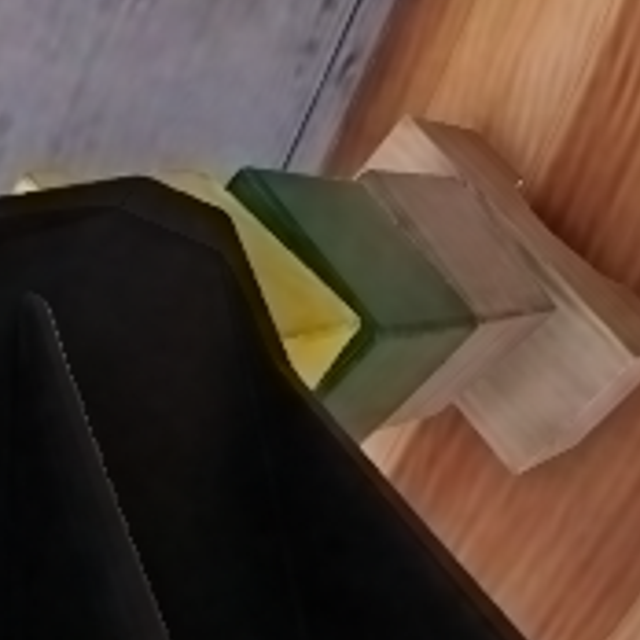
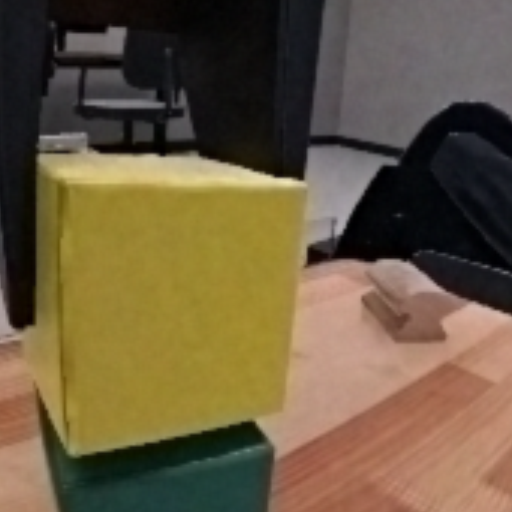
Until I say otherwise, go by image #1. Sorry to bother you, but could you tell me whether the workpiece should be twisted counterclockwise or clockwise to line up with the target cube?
Clockwise
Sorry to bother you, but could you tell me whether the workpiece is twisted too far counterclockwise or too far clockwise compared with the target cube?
Counterclockwise
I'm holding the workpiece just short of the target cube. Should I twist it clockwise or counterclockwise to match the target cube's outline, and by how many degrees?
Clockwise, 6.6 degrees.
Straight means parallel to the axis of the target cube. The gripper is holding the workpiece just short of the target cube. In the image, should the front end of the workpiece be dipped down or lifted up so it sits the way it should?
down
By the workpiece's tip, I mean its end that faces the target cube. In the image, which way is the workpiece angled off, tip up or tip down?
Tip up
